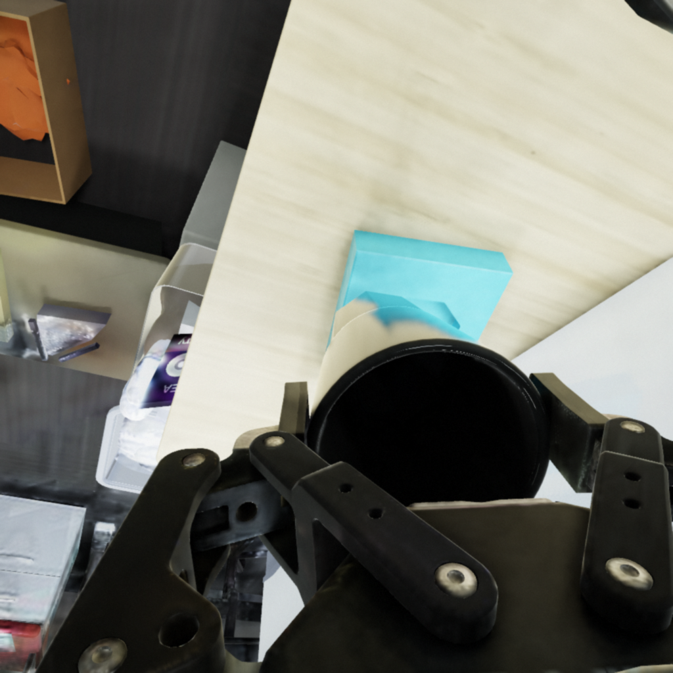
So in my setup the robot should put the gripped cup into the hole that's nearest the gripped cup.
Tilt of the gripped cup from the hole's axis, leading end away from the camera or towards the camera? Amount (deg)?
Away, 25 deg

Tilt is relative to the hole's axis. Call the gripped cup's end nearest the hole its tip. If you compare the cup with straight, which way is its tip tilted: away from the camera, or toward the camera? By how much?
Away from the camera, 25 degrees

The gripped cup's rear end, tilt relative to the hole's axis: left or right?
Right

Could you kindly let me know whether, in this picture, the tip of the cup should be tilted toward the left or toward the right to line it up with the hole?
The tip should be tilted toward the right.

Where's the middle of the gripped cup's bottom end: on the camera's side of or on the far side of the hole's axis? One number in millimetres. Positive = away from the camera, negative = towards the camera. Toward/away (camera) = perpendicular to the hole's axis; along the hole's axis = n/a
-29.6

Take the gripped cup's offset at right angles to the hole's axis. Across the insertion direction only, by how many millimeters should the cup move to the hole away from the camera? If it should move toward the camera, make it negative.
+29.6 mm

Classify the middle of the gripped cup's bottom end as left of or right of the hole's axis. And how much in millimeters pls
Left, 22.2 mm
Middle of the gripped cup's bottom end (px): (375, 335)
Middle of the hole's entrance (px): (412, 334)
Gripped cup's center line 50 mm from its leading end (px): (388, 366)
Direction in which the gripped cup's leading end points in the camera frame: [-0.05, -0.29, 0.96]
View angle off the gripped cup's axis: 18 deg
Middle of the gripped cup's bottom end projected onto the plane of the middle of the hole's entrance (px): (371, 305)
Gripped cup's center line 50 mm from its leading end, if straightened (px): (384, 403)
